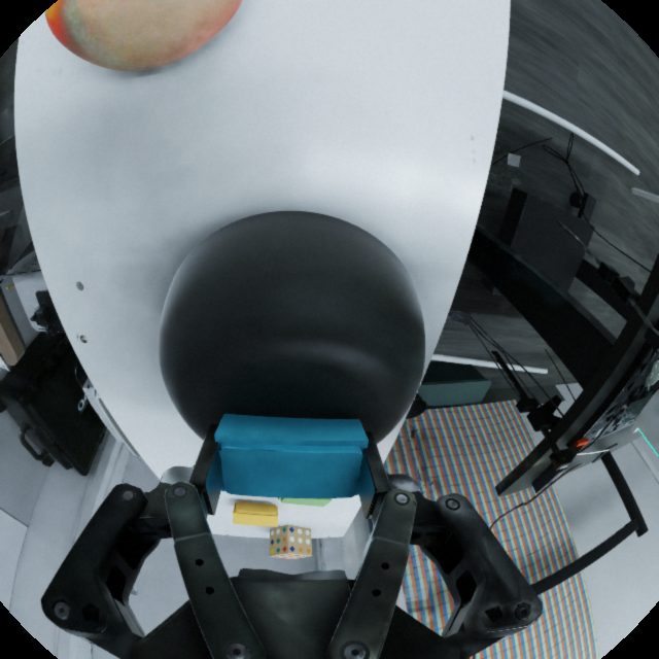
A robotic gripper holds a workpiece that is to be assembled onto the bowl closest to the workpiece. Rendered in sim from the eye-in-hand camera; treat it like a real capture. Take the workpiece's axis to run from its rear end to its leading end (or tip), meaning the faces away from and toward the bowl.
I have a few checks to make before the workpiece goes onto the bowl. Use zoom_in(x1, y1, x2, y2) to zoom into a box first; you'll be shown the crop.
zoom_in(140, 250, 510, 620)
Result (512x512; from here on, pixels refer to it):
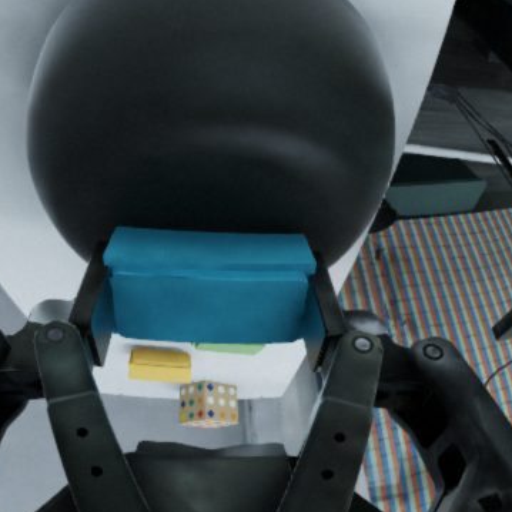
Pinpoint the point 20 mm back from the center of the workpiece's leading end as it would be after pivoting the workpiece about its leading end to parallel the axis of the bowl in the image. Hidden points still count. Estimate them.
(209, 322)
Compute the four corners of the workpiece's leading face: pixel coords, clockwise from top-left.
(116, 225), (304, 233), (293, 306), (122, 300)
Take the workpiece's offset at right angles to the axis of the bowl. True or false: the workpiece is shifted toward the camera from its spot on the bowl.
False
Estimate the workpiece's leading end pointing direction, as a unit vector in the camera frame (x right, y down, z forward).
[-0.11, -0.19, 0.98]
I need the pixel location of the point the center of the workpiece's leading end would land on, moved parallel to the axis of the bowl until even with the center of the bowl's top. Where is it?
(209, 250)
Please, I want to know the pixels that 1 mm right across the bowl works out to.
2.8
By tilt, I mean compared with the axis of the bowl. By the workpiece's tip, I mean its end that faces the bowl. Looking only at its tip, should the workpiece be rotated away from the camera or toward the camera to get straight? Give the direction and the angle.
Toward the camera, 26°
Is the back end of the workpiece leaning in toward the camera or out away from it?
toward
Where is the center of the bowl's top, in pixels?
(207, 244)
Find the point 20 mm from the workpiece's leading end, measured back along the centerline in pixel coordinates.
(208, 305)
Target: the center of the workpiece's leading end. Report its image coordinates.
(208, 271)
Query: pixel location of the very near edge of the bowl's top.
(209, 139)
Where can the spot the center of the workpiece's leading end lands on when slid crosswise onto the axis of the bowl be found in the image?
(207, 265)
